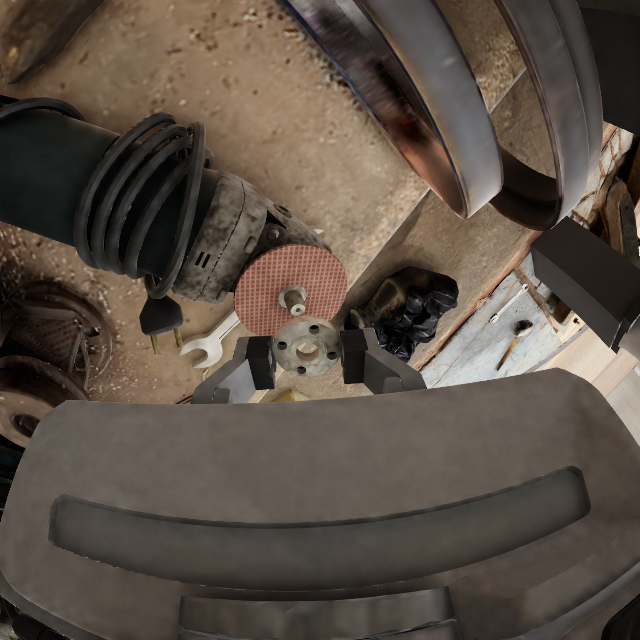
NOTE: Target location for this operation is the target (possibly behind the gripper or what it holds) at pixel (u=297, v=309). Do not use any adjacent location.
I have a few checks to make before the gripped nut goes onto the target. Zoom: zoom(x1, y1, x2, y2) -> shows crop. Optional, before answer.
zoom(230, 250, 350, 370)
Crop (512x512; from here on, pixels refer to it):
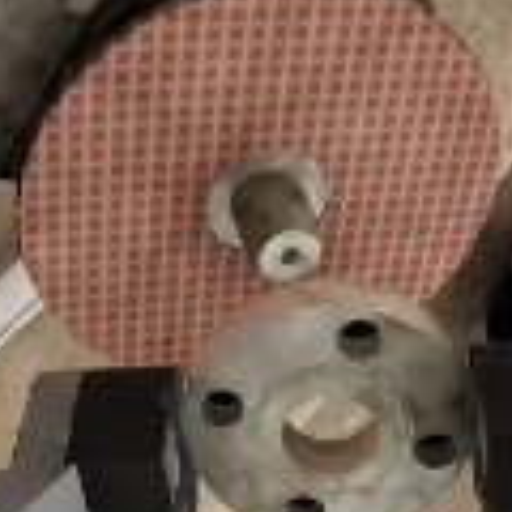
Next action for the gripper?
Tilt the gripped nut's back end 12 degrees to the right and 15 degrees away from the viewer, pivoting on its leading end. Shift the gripped nut 2 mm to the right and 3 mm away from the viewer. Then slide it straight on.
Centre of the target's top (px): [290, 255]
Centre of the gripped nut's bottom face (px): [329, 402]
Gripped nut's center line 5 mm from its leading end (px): [330, 430]
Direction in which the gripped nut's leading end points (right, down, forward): [-0.04, -0.51, 0.86]
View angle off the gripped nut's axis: 35 degrees
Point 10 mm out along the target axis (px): [312, 309]
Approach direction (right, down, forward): [-0.31, -0.64, 0.70]
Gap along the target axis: 27 mm
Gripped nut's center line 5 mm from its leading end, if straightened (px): [343, 436]
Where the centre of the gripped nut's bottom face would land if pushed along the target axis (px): [267, 246]
